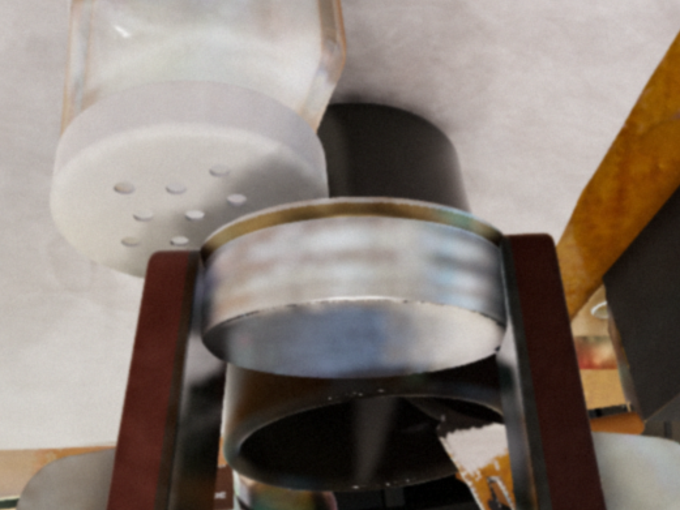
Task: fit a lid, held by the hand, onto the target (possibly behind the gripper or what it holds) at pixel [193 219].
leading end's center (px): [354, 258]
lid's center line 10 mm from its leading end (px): [356, 327]
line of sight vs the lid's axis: 70°
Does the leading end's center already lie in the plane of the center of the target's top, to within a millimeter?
no
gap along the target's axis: 8.8 mm
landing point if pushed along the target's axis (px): [348, 207]
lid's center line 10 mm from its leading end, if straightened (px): [362, 322]
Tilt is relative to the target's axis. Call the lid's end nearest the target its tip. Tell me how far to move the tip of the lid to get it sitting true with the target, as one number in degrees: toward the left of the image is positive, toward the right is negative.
4°
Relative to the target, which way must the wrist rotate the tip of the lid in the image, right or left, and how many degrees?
Left, 4 degrees
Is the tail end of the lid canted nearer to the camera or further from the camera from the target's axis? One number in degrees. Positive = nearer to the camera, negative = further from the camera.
-11
